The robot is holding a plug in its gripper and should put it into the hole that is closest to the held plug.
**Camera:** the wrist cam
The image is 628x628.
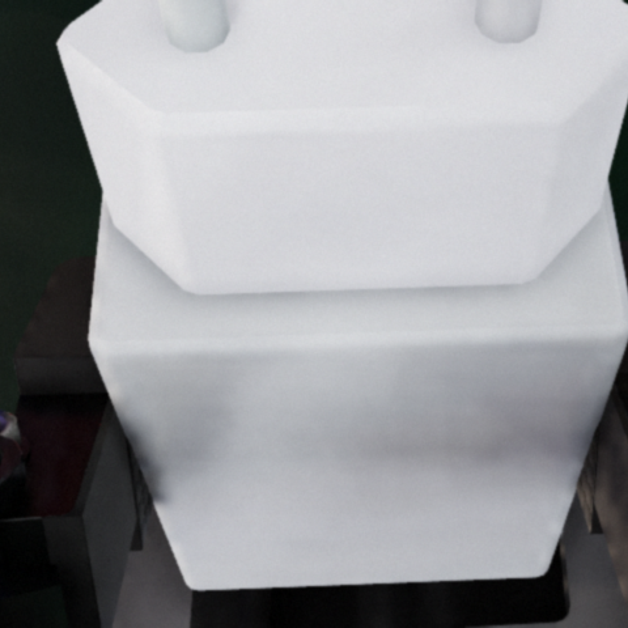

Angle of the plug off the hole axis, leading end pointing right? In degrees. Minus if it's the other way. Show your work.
Leading end at (364, 483)
50 mm back along its center line: (357, 195)
If it were straight, that would be at (253, 194)
The difference has a component of 95.8 px right
At about 14.1 px/mm, that's 95.8 / 14.1 = 6.8 mm
Its back end leans asin(6.8 / 50) = 8° that way, so its leading end points left
So: -8
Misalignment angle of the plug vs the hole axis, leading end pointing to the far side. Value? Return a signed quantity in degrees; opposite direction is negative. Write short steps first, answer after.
Leading end at (364, 483)
50 mm back along its center line: (357, 195)
If it were straight, that would be at (253, 194)
The difference has a component of 32.7 px to the near side
At about 10.94 px/mm, that's 32.7 / 10.94 = 3.0 mm
Its back end leans asin(3.0 / 50) = 3° that way, so its leading end points to the far side
So: 3
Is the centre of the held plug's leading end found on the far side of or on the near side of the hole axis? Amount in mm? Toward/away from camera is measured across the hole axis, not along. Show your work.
Leading end at (364, 483), hole at (375, 515)
Gap along the axis ≈ 4.7 mm
Pushed straight in, it lands at (371, 500)
Its miss has a component of 15.6 px to the far side
Scale that way ≈ 8.44 px/mm
Offset = 15.6 / 8.44 = 1.8 mm
So: 1.8 mm to the far side
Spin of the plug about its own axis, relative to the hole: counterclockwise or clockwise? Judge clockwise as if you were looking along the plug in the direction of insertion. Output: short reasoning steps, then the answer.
Across its leading end, its midline runs from (189, 489) to (537, 476)
Matched to the hole, that would run from (189, 484) to (538, 481)
So it's rolled about 2° counterclockwise
So: Counterclockwise
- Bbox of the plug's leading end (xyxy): [184, 382, 549, 594]
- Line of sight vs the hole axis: 24 deg
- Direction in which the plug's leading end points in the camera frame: [0.00, 0.53, 0.85]
